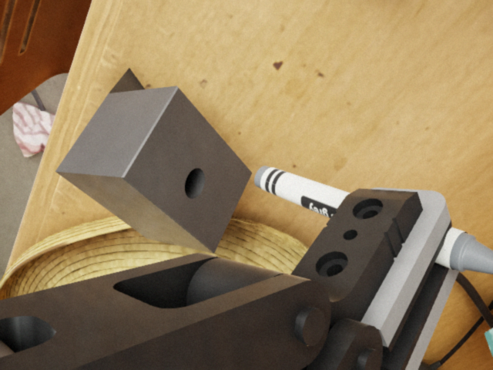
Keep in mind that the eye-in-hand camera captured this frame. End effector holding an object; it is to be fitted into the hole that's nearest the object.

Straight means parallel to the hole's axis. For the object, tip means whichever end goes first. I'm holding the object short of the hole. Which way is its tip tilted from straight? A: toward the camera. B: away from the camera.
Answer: B
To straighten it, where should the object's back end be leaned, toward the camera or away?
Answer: It should be leaned away from the camera.
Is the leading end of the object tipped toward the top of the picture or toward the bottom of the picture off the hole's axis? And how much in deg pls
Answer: Up, 10 deg
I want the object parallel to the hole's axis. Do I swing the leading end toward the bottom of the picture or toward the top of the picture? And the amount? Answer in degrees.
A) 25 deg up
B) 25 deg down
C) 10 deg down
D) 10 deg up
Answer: C
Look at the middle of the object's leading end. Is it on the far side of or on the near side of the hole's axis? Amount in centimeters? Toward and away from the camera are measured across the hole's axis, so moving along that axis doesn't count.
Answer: Far side, 0.53 cm
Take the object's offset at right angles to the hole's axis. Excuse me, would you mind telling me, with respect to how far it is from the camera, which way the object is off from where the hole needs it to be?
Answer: Too far from the camera
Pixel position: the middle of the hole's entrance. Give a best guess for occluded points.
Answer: (195, 183)
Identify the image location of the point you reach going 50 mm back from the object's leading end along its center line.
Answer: (366, 214)
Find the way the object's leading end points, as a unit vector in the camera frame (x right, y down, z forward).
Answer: [-0.53, -0.22, 0.82]
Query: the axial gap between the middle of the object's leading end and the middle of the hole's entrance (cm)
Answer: 2.74 cm
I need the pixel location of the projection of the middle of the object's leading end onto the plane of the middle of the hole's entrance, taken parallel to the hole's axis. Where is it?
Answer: (205, 172)
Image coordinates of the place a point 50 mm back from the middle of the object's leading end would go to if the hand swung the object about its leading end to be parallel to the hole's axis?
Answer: (400, 185)
